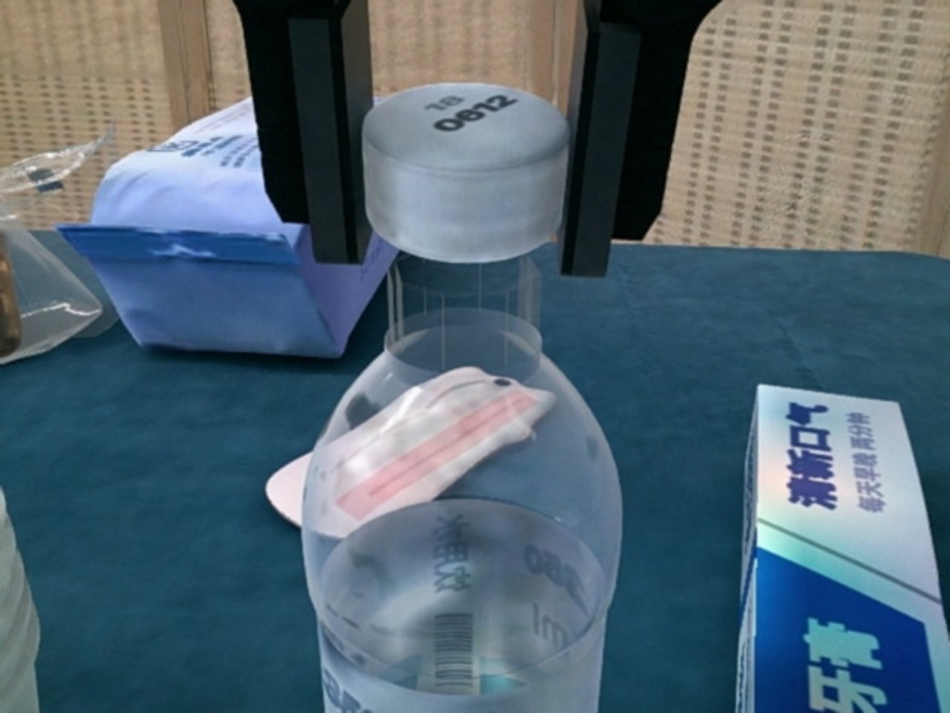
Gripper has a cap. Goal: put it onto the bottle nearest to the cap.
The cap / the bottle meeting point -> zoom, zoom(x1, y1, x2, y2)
zoom(310, 20, 630, 340)
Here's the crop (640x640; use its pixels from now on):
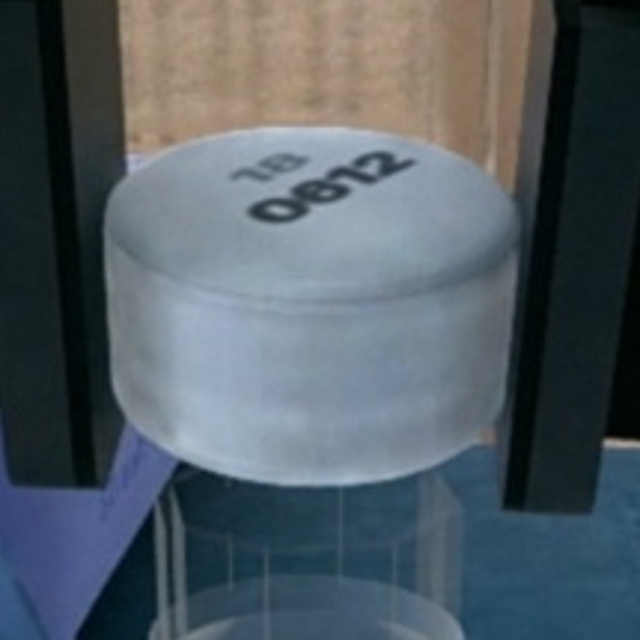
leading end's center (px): (310, 392)
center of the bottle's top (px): (306, 496)
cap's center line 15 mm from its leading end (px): (314, 209)
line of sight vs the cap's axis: 61 degrees
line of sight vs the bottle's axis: 69 degrees
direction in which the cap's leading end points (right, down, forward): [-0.03, 0.79, 0.61]
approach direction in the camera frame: [-0.01, 0.90, 0.44]
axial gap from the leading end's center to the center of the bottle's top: 8.6 mm
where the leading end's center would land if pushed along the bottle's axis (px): (309, 495)
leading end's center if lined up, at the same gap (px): (306, 393)

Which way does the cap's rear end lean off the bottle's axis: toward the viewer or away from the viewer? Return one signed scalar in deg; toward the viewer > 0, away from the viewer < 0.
+11

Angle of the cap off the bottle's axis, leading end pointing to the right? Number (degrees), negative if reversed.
-1

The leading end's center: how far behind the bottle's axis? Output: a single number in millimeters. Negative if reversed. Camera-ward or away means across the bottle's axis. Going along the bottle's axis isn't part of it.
+0.3

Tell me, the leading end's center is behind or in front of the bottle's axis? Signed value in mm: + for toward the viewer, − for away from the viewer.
-0.3
